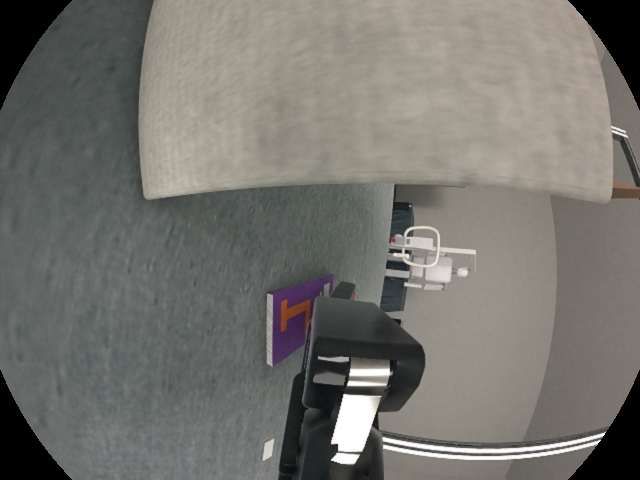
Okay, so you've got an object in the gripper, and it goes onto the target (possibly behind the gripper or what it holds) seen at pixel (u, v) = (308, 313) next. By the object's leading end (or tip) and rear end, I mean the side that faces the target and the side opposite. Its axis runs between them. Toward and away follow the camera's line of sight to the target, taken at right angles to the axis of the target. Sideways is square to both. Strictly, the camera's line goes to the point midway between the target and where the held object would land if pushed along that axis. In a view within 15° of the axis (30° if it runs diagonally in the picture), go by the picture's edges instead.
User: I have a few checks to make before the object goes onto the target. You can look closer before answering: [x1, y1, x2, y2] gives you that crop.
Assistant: [180, 230, 410, 460]
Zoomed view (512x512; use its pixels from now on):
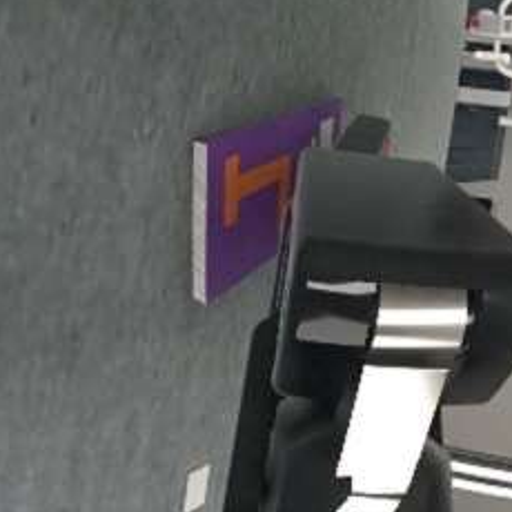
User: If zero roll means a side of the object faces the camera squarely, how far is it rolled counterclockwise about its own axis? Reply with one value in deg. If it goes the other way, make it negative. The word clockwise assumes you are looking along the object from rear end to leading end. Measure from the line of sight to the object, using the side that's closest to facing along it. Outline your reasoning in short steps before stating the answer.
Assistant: Across its leading end, its midline runs from (305, 272) to (328, 148)
Square to the camera, that would run from (298, 281) to (334, 146)
So it's rolled about 27° counterclockwise
Final answer: +27
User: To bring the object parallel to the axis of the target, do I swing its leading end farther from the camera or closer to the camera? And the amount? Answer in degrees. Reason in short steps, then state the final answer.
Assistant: If it were straight, the object would be seen about 68° from end-on
It's seen about 81° from end-on
Its rear end leans 81 - 68 = 13° farther from the camera, so its leading end points closer to the camera
Final answer: Farther, 13°
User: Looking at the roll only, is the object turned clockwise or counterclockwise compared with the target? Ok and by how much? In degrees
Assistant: Counterclockwise, 3°
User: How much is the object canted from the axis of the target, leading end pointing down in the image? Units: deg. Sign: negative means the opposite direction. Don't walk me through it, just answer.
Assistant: -1
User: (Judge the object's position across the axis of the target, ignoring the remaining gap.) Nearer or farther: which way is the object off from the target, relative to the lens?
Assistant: Nearer
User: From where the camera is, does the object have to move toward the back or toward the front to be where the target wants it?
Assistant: back
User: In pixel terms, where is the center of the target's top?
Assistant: (286, 186)
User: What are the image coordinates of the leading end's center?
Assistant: (316, 214)
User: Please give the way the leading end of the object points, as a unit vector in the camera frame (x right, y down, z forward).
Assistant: [-0.95, -0.18, 0.24]
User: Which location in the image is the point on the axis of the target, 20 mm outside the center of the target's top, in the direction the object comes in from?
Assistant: (329, 196)
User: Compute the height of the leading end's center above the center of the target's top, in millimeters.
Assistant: 18.6 mm
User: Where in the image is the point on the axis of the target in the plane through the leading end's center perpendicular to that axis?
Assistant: (326, 195)
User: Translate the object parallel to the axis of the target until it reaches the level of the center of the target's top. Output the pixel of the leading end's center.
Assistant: (275, 203)
